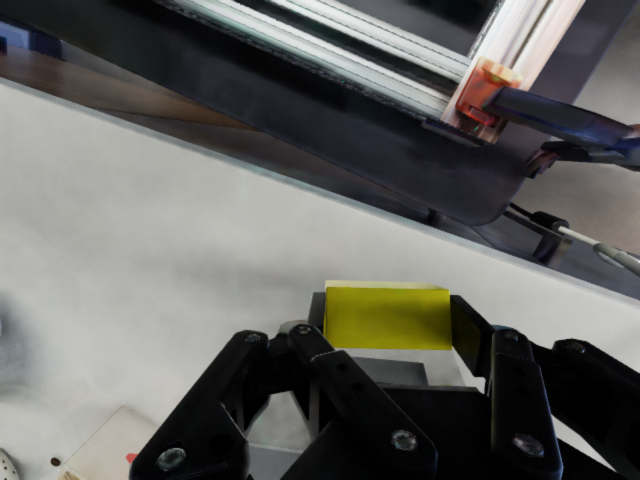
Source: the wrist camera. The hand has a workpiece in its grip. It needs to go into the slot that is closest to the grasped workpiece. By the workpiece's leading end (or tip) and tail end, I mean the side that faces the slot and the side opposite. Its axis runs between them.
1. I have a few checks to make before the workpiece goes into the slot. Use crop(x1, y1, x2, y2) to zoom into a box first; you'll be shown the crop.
crop(210, 190, 500, 480)
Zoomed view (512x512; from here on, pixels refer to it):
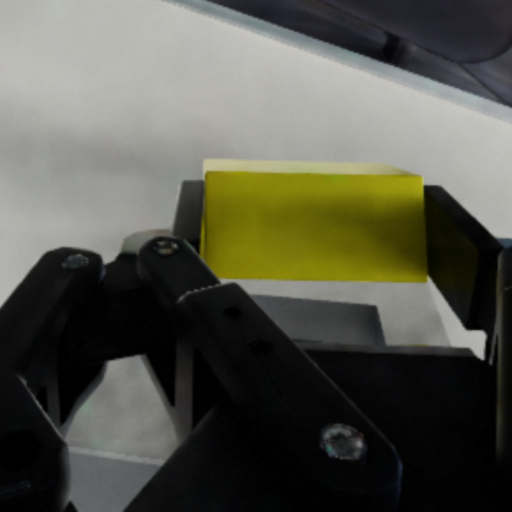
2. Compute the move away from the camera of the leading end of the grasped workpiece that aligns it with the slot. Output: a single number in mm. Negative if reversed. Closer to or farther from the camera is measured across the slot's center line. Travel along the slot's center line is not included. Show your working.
Leading end at (305,265), slot at (287,326)
Gap along the axis ≈ 31.6 mm
Pushed straight in, it lands at (302,353)
Its miss has a component of 25.2 px nearer to the camera
Scale that way ≈ 2.21 px/mm
Offset = 25.2 / 2.21 = 11.4 mm
=> +11.4
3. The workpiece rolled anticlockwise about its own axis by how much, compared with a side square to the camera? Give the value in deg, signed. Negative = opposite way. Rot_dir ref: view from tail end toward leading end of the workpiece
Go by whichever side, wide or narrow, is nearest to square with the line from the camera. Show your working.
Across its leading end, its midline runs from (202,262) to (409,268)
Square to the camera, that would run from (204,257) to (414,274)
So it's rolled about 11° anticlockwise
=> +11
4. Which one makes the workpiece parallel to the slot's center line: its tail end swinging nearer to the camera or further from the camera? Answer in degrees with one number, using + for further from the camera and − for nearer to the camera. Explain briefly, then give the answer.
If it were straight, the workpiece would be seen about 56° from end-on
It's seen about 73° from end-on
Its tail end leans 73 - 56 = 17° further from the camera, so its leading end points nearer to the camera
=> -17
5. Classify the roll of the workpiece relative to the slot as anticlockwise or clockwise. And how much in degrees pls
9° anticlockwise
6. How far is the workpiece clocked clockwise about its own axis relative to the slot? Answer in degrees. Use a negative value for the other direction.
-9
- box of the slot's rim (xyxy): [186, 289, 392, 372]
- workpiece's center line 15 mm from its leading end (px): (306,215)
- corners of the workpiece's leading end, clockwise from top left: (202,249), (392,254), (429,285), (202,279)
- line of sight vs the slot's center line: 50°
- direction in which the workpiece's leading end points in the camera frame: [-0.02, 1.00, -0.02]
